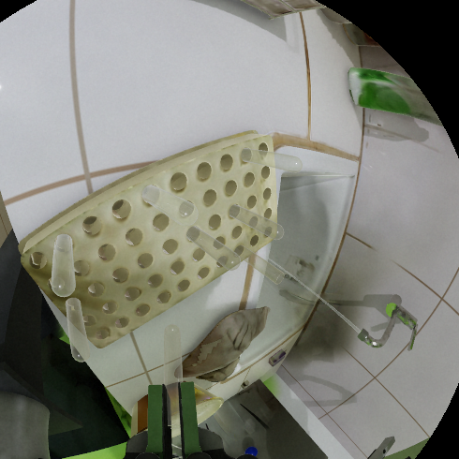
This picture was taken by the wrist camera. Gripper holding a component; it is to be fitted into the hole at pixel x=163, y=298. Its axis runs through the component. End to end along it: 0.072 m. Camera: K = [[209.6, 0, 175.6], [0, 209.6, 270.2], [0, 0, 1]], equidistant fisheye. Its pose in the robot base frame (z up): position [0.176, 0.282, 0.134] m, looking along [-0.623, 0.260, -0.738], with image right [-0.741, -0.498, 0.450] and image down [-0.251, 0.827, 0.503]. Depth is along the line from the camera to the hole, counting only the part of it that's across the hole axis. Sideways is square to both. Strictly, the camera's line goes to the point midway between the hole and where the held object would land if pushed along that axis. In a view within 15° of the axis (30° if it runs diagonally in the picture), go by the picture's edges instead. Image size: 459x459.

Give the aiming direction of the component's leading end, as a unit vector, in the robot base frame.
[-0.33, -0.27, -0.90]

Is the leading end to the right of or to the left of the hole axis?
Left

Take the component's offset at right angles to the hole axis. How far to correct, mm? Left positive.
-6.3 mm

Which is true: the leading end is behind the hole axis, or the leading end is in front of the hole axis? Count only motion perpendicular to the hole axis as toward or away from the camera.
In front

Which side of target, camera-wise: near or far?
Near.

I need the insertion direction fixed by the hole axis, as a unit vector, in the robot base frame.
[0.00, 0.00, -1.00]

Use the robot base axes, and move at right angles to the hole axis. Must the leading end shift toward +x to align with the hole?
No
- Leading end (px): [172, 325]
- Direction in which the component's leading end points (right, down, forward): [-0.03, -0.60, 0.80]
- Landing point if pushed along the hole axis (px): [153, 296]
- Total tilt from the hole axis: 25 degrees
